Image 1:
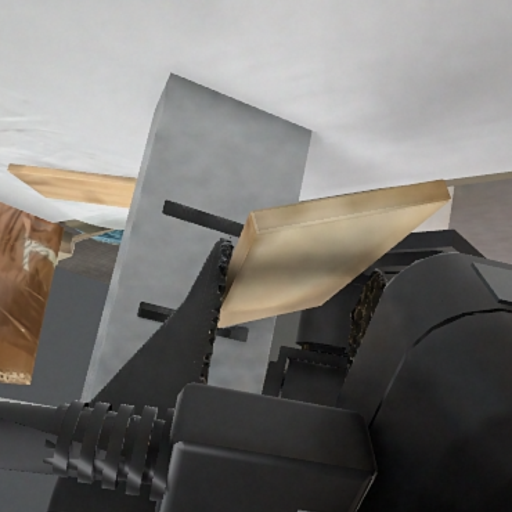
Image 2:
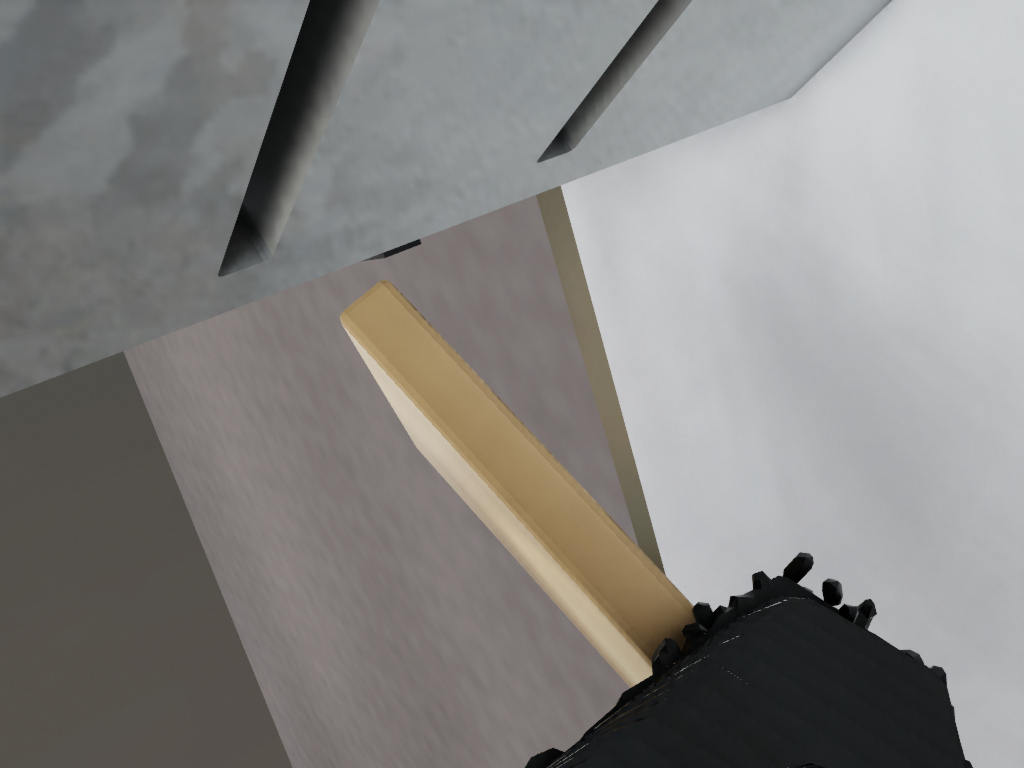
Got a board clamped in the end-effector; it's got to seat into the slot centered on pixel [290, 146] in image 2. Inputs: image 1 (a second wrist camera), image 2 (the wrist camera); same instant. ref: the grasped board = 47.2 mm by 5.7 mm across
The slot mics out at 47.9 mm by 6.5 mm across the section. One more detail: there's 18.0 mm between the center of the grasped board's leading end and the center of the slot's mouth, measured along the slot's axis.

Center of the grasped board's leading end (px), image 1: (265, 310)
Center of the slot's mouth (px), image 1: (195, 322)
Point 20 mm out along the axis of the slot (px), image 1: (209, 319)
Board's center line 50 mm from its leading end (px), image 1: (297, 272)
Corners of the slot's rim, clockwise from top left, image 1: (140, 301), (249, 328), (246, 342), (136, 316)
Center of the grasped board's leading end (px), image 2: (401, 375)
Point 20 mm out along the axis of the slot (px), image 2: (402, 339)
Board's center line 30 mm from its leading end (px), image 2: (590, 583)
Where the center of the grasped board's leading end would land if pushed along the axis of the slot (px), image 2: (322, 236)
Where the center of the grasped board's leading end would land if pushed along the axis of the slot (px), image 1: (249, 313)
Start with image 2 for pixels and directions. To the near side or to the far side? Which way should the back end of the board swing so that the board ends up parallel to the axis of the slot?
Far side
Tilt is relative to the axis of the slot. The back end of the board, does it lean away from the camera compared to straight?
No
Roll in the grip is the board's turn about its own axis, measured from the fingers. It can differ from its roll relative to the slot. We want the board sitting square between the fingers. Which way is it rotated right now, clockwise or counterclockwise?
Right now it's rotated counterclockwise, by 24°.
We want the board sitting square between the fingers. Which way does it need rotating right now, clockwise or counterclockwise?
It needs rotating clockwise, by 24°.
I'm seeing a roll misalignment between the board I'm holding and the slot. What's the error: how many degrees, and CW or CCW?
24° CCW
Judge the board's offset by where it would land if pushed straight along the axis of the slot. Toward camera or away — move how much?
25 mm toward the camera.
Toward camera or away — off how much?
25 mm away from the camera.
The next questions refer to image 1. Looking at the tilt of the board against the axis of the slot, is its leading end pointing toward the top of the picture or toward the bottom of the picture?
Down
